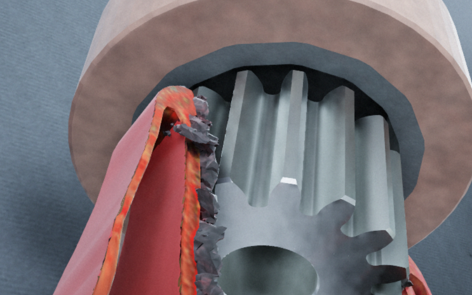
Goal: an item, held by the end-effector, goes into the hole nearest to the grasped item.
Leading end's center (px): (278, 165)
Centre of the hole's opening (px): (275, 161)
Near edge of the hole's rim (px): (277, 63)
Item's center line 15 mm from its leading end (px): (271, 229)
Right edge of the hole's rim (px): (398, 163)
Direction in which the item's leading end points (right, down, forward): [0.05, -0.62, 0.78]
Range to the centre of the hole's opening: 13.9 cm
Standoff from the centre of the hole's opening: 4 mm
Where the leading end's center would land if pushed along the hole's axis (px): (278, 148)
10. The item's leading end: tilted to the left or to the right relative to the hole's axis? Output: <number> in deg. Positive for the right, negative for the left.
4
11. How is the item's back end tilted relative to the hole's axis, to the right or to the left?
Left
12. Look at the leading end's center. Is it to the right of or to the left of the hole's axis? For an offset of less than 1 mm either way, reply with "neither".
neither
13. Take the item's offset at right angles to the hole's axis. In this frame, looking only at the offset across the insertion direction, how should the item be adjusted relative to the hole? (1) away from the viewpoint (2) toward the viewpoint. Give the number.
1
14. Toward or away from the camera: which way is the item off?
Toward the camera
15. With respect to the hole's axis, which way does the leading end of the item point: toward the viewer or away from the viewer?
Away
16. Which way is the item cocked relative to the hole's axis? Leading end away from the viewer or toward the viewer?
Away
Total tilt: 4°
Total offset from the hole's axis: 3 mm
